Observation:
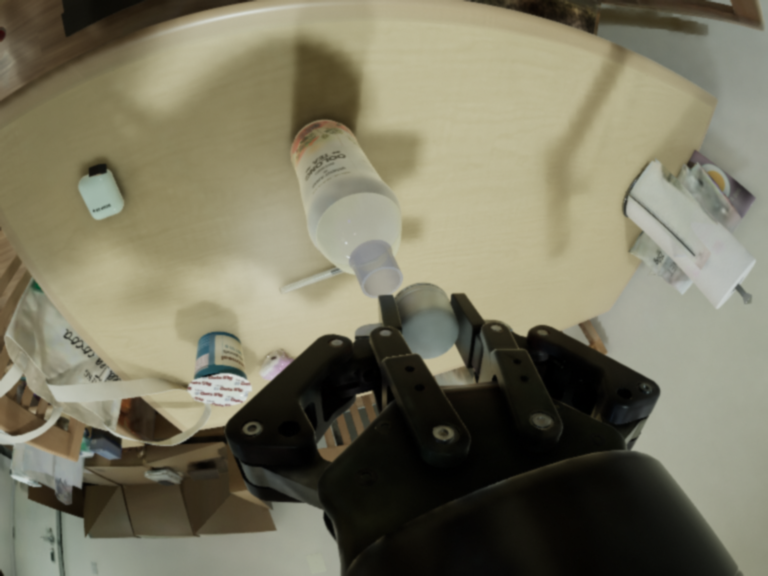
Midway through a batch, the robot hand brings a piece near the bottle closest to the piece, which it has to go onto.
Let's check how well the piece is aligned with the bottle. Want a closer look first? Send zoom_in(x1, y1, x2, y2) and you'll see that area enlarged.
zoom_in(320, 190, 490, 360)
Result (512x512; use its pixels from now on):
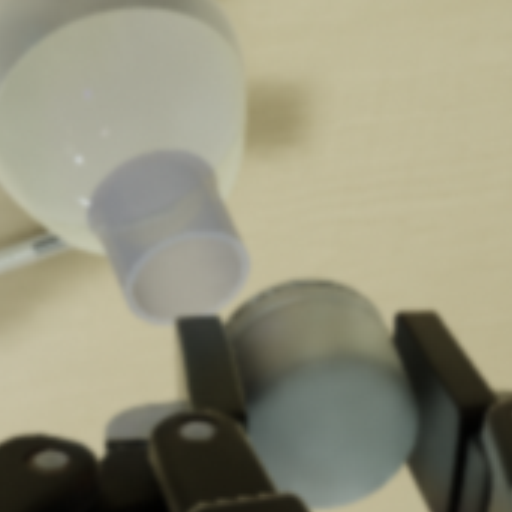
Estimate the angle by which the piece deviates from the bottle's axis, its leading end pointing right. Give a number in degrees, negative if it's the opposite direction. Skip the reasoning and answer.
5.1
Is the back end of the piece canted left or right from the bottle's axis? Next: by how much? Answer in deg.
5.1° left
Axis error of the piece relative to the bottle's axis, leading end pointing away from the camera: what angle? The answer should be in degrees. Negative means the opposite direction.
25.1
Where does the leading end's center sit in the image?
[300, 359]
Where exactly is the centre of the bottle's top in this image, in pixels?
[188, 280]
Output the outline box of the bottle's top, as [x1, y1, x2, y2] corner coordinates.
[126, 230, 250, 326]
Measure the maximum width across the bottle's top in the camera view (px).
131
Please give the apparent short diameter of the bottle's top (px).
87
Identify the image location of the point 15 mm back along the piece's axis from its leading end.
[315, 404]
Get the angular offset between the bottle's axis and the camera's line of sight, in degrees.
48.9
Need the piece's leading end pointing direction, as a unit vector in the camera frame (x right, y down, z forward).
[-0.07, -0.43, 0.90]
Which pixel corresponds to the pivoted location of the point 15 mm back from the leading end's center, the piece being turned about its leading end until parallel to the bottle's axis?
[334, 426]
